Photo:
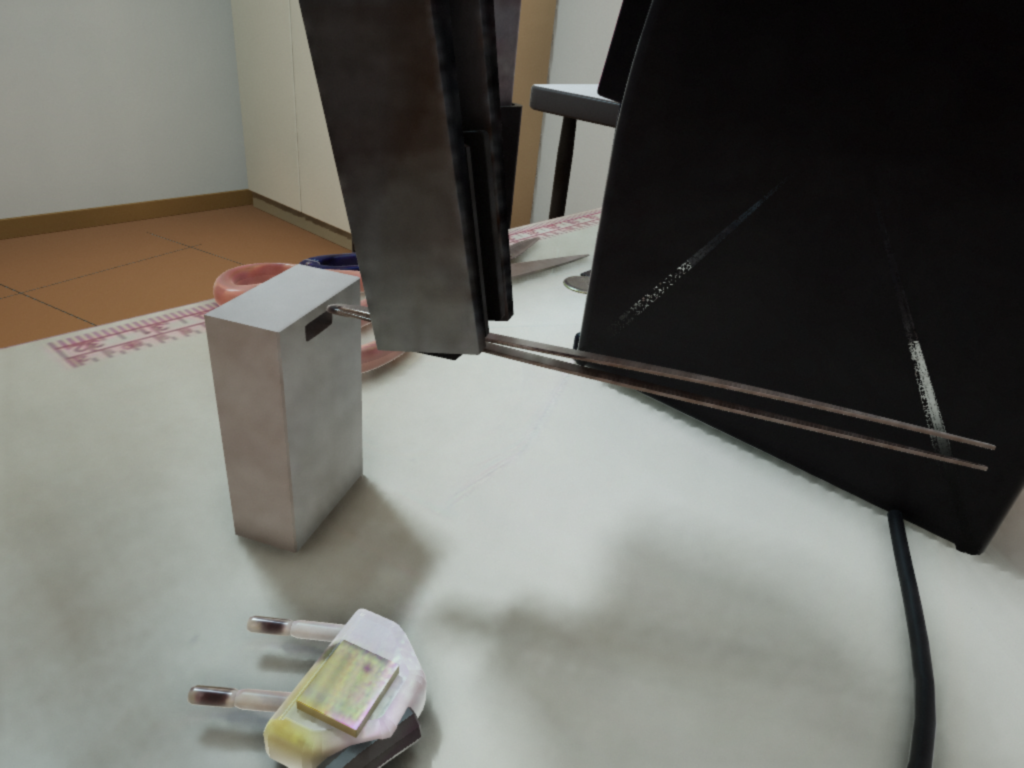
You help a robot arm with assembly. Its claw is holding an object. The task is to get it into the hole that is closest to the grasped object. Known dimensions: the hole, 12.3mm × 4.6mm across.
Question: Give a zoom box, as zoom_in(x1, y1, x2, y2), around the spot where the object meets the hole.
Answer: zoom_in(260, 240, 370, 350)
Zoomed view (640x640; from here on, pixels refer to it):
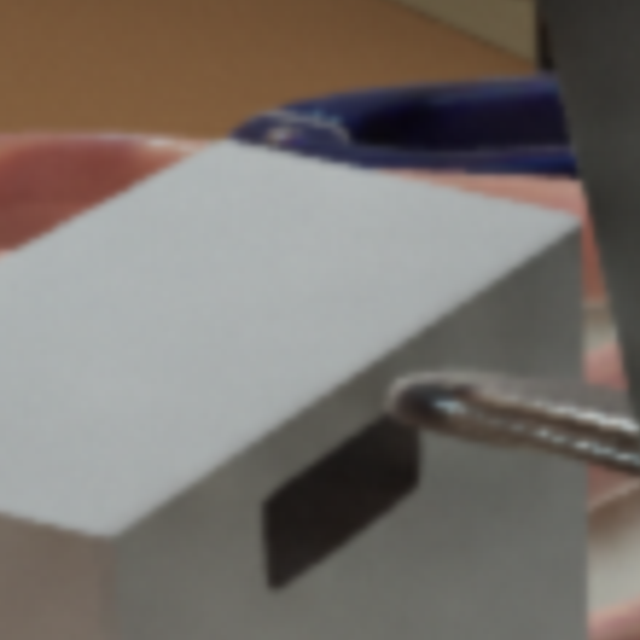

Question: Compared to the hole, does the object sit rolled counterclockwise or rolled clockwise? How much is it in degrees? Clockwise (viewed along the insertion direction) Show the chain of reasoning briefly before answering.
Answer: Across its leading end, its midline runs from (400, 405) to (406, 364)
Matched to the hole, that would run from (404, 404) to (403, 365)
So it's rolled about 19° clockwise
So: Clockwise, 19°

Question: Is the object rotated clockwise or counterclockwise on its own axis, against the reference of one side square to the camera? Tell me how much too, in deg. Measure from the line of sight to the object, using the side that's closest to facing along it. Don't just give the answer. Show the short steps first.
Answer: Across its leading end, its midline runs from (400, 405) to (406, 364)
Square to the camera, that would run from (399, 405) to (408, 364)
So it's rolled about 9° counterclockwise
So: Counterclockwise, 9°

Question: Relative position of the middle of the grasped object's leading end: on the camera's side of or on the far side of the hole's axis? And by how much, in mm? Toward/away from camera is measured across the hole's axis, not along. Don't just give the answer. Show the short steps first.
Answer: Leading end at (403, 384), hole at (345, 492)
Gap along the axis ≈ 2.8 mm
Pushed straight in, it lands at (342, 371)
Its miss has a component of 28.0 px towards the camera
Scale that way ≈ 12.07 px/mm
Offset = 28.0 / 12.07 = 2.3 mm
So: Camera's side, 2.3 mm

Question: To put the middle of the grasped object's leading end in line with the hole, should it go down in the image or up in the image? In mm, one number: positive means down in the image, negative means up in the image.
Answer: 4.9

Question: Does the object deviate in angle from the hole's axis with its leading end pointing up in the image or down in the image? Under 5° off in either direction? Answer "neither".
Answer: neither

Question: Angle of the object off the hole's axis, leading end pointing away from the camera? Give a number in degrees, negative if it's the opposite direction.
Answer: -1
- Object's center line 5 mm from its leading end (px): (515, 410)
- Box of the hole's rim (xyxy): [261, 389, 422, 601]
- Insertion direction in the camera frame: [-0.95, -0.23, 0.19]
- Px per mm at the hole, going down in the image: 24.0
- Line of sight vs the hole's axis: 62°
